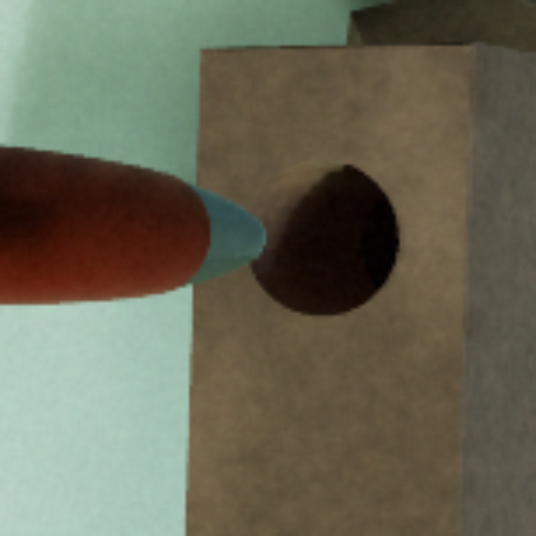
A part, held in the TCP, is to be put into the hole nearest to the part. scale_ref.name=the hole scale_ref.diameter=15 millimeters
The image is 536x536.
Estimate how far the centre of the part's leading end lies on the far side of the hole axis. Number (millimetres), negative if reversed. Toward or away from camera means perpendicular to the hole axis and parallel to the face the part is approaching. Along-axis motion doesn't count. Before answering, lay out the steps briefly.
Leading end at (243, 237), hole at (320, 238)
Gap along the axis ≈ 28.3 mm
Pushed straight in, it lands at (371, 244)
Its miss has a component of 51.4 px closer to the camera
Scale that way ≈ 10.41 px/mm
Offset = 51.4 / 10.41 = 4.9 mm
So: -4.9
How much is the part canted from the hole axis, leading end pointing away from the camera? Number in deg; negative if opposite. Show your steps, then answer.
If it were straight, the part would be seen about 24° from end-on
It's seen about 24° from end-on
Its tail end leans 24 - 24 = 0°
So: 0
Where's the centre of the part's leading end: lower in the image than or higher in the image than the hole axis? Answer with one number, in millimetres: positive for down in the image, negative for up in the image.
0.3
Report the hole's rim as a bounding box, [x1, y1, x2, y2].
[245, 160, 399, 316]
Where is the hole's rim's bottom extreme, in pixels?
(316, 316)
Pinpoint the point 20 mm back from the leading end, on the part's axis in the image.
(137, 232)
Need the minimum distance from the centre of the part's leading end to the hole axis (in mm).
4.9
